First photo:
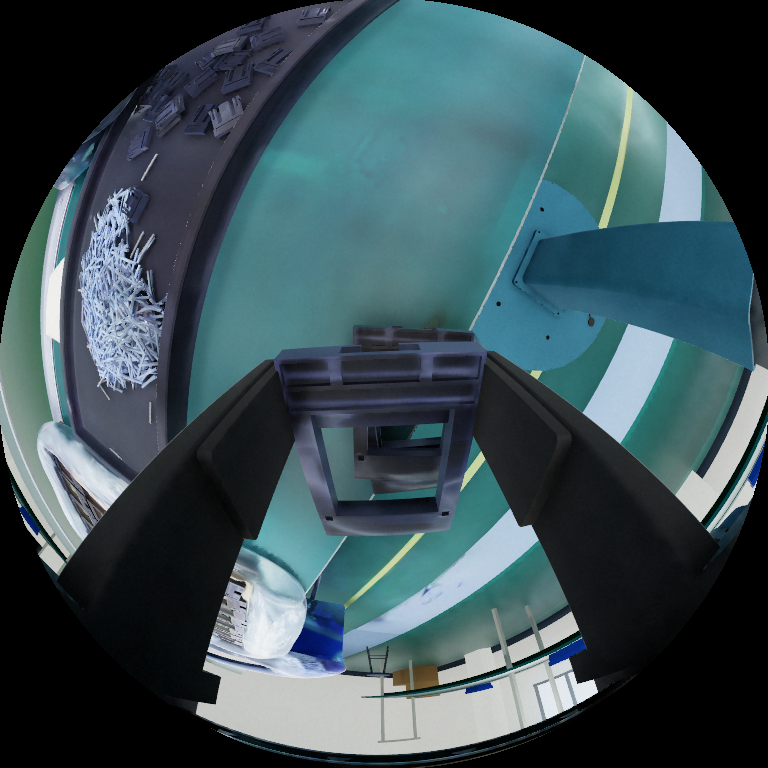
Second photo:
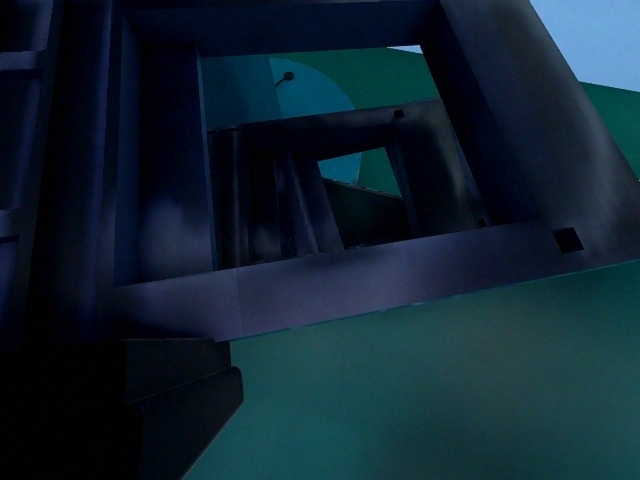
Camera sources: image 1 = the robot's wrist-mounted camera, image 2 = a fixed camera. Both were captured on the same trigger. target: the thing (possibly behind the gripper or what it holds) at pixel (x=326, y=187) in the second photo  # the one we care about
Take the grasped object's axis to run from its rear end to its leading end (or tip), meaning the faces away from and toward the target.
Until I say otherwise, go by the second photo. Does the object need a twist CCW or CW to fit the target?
It needs a 4° twist CW.

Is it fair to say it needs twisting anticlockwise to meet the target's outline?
No

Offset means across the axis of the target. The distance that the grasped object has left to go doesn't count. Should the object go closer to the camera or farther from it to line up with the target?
Farther

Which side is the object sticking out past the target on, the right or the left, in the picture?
left

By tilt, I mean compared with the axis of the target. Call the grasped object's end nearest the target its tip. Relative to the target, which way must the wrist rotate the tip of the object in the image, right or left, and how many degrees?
Right, 7 degrees
